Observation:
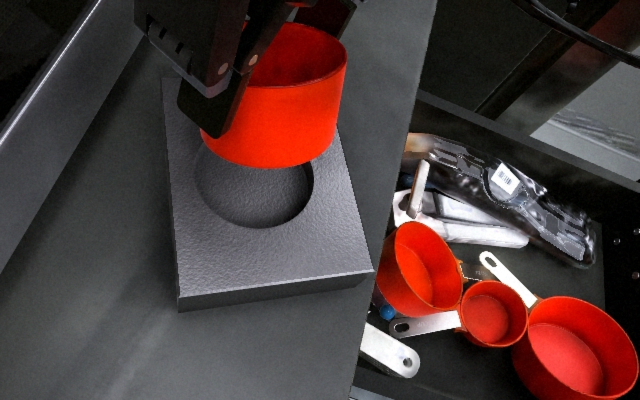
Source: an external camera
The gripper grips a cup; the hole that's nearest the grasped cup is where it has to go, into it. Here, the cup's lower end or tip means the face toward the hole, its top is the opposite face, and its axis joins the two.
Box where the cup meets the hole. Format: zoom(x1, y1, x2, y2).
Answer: zoom(140, 0, 400, 260)
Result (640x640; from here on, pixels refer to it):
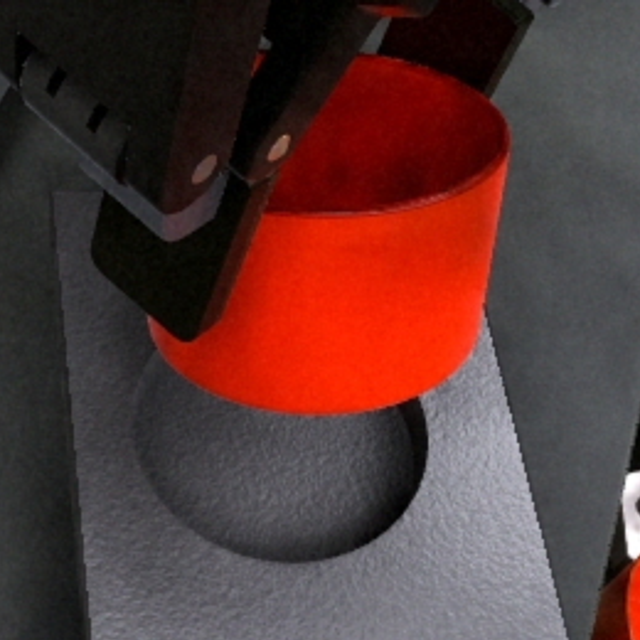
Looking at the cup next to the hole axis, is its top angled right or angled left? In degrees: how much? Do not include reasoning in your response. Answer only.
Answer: Left, 15°
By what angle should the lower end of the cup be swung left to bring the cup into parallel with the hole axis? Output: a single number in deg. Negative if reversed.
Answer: +15
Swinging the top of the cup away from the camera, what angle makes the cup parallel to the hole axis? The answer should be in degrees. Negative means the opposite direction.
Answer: -21
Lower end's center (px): [316, 323]
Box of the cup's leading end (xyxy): [152, 243, 476, 420]
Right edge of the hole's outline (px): [425, 468]
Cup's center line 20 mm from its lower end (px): [316, 226]
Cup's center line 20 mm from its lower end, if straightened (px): [336, 258]
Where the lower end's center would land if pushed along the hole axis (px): [285, 422]
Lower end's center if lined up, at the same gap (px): [315, 325]
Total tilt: 25°
